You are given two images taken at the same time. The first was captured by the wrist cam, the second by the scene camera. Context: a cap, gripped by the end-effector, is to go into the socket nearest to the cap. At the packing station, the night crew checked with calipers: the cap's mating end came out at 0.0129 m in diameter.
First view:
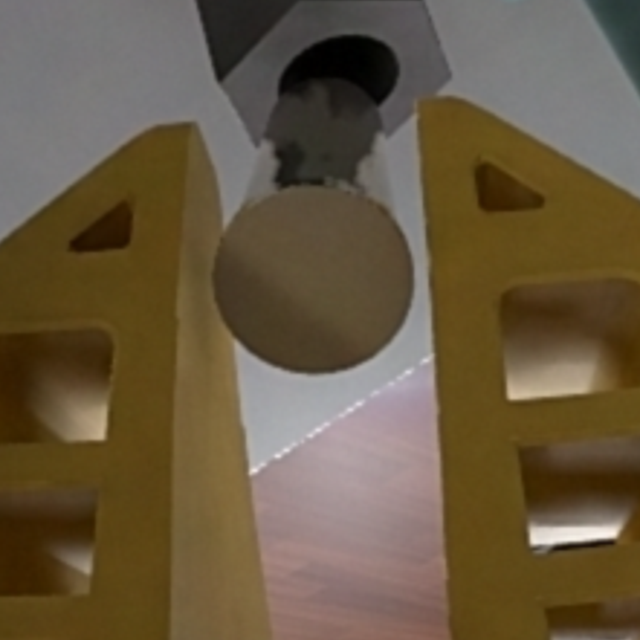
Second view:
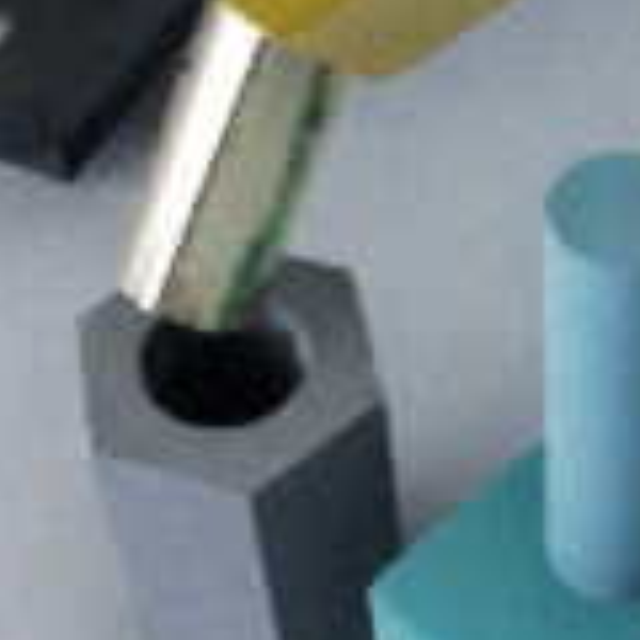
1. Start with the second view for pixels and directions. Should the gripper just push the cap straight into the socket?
No. Tilt the cap's back end 30° to the left and 21° toward the viewer, pivoting on its leading end. Shift the cap 1.8 mm to the right and 2.8 mm toward the viewer. Then push it straight in.
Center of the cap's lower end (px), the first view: [325, 134]
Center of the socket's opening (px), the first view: [339, 81]
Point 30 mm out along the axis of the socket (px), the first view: [418, 300]
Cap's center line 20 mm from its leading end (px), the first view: [321, 187]
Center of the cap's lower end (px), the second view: [185, 288]
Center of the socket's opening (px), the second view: [222, 357]
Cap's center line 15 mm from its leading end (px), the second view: [250, 123]
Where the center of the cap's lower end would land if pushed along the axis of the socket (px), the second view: [195, 335]
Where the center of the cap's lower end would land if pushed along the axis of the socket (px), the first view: [312, 94]

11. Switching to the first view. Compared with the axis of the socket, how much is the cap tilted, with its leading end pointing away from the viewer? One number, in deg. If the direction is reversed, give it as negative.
36

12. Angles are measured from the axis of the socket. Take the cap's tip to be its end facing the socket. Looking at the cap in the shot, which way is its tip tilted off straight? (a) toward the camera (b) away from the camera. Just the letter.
b
